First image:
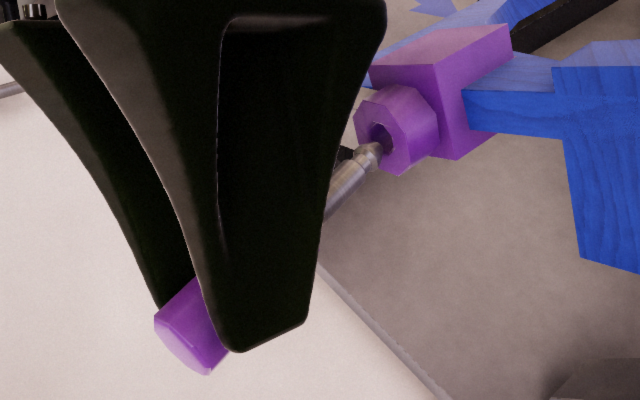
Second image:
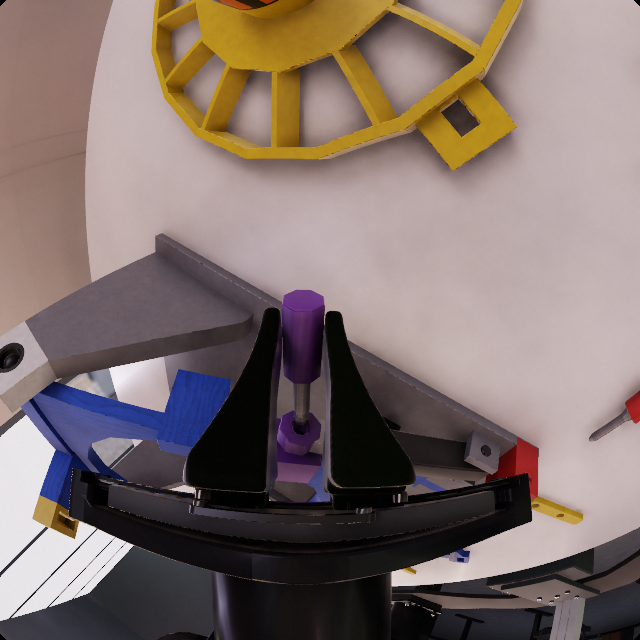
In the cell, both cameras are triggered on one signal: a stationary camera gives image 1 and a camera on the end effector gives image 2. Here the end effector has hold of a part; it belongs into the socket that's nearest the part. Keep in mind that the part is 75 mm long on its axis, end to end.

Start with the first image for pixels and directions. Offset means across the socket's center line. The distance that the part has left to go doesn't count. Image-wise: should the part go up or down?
Up
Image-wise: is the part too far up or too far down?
Too far down
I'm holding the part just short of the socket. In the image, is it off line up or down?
down
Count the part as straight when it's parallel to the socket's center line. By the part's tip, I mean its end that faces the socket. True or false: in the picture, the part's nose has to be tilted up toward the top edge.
False
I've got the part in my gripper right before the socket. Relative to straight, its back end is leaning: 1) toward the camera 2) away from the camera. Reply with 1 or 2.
1
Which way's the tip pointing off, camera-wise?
Away from the camera.
